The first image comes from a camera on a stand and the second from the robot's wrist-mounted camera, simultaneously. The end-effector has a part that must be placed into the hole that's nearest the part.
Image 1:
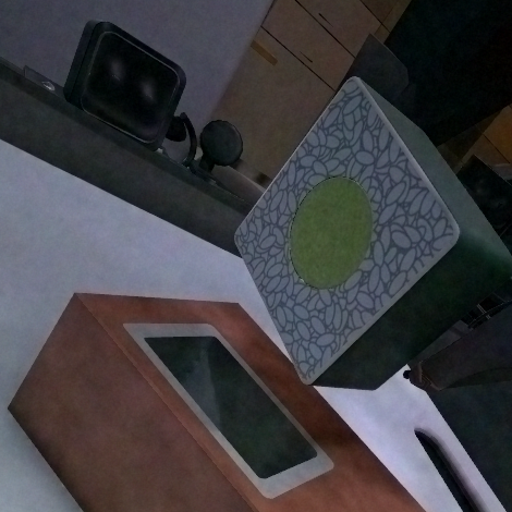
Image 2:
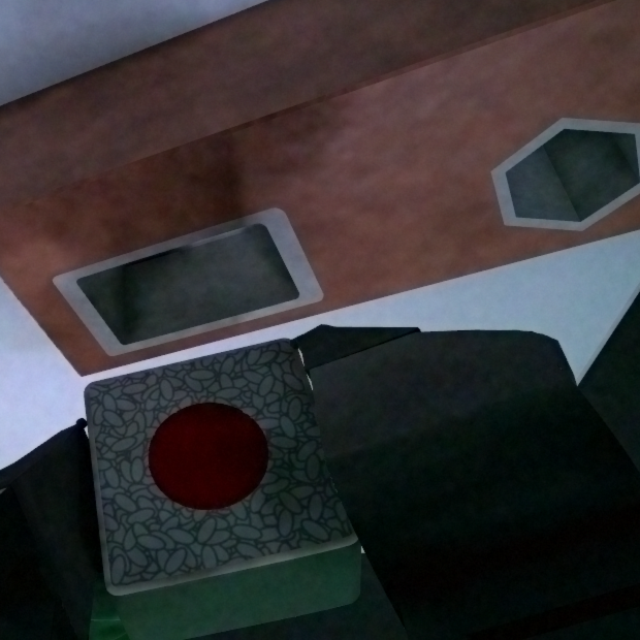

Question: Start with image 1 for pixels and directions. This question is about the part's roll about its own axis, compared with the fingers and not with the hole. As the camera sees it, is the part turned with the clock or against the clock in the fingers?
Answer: with
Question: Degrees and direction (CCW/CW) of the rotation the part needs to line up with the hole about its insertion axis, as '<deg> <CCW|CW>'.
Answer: 14 CCW
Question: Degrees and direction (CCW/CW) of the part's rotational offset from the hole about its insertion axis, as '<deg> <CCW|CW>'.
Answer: 14 CW
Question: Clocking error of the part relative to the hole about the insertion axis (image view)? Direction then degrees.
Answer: CW 14 deg
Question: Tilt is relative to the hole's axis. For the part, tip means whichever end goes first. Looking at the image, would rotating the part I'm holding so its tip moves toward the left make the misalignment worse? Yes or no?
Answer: Yes
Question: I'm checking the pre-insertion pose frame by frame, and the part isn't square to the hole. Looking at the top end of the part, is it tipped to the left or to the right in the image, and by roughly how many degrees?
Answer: To the right, about 5°
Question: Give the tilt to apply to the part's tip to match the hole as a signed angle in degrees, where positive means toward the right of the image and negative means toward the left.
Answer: +5°
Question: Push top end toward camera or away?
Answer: away
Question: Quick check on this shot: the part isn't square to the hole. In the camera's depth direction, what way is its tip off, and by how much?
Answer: Away from the camera, 8°
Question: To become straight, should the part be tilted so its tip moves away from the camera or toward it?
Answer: It should be tilted so its tip moves toward the camera.
